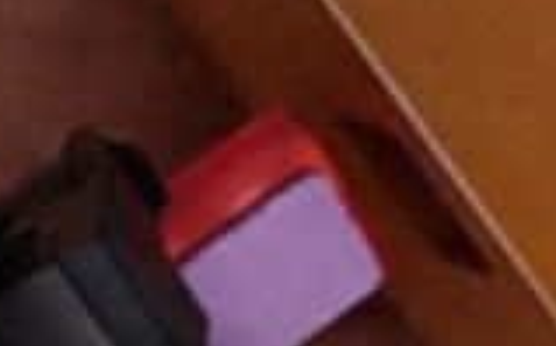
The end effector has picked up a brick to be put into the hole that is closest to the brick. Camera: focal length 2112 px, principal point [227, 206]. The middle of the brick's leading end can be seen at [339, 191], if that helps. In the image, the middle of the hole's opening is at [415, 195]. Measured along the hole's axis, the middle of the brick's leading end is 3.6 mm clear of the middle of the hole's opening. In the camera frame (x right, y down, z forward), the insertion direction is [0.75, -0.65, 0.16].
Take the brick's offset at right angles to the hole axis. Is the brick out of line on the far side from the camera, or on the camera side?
On the far side from the camera, 5 mm.

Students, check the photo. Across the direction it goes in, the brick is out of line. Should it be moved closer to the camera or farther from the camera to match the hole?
Closer

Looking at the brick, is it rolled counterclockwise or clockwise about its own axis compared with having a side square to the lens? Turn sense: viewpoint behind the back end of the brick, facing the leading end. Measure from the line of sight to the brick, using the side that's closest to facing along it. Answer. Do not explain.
clockwise

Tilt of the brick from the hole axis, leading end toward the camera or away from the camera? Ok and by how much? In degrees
4.3 degrees toward

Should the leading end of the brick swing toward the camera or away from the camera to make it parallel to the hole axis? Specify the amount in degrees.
4.3 degrees away

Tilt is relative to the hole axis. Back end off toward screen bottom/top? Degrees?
Toward screen top, 5.3°

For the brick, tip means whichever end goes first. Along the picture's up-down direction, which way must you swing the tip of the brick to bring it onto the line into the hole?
Upward

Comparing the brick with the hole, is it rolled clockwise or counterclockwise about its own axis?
clockwise
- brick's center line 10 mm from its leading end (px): [247, 258]
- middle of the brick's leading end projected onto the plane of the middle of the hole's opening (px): [370, 165]
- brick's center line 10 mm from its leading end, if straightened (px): [254, 266]
